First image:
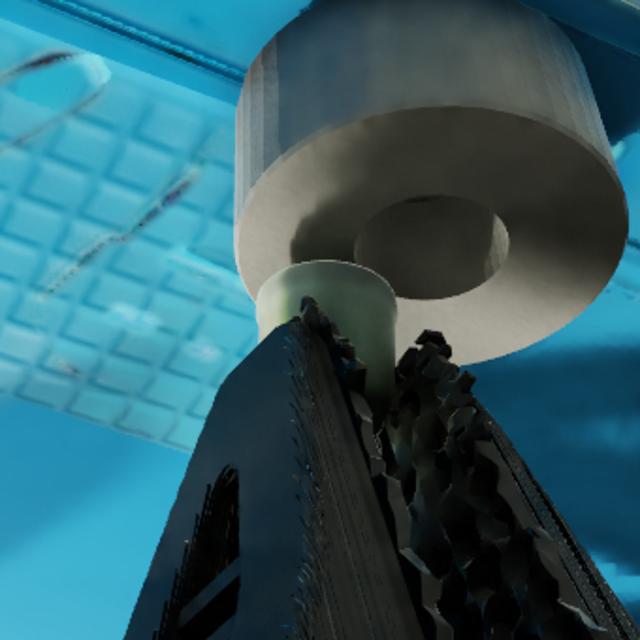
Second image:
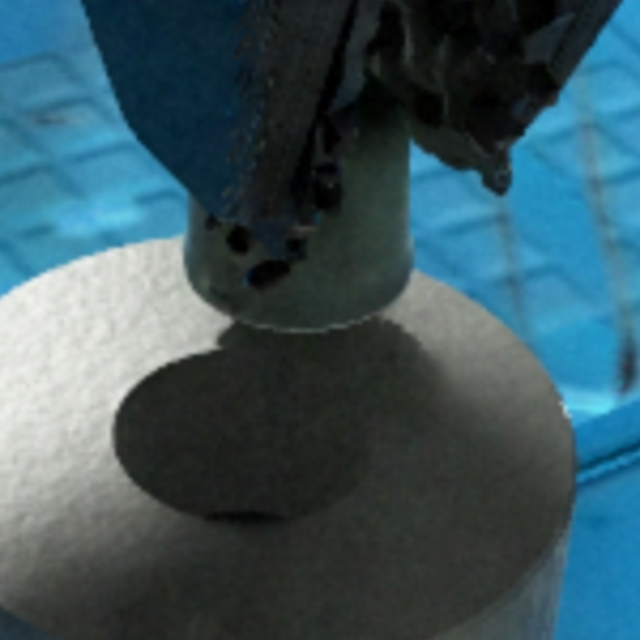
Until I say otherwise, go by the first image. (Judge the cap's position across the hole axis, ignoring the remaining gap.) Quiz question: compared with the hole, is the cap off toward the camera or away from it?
Away from it
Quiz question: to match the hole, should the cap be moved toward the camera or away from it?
Toward it
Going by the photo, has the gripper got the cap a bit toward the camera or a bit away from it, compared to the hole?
A bit away from the camera, 1.8 mm.
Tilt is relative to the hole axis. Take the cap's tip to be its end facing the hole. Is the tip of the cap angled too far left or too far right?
Too far right
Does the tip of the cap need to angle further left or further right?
Further left
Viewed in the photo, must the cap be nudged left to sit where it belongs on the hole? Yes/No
No
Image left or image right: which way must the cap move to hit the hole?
Image right
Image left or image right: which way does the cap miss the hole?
Image left
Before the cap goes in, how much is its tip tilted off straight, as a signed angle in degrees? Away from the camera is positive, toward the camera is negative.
-3.0°
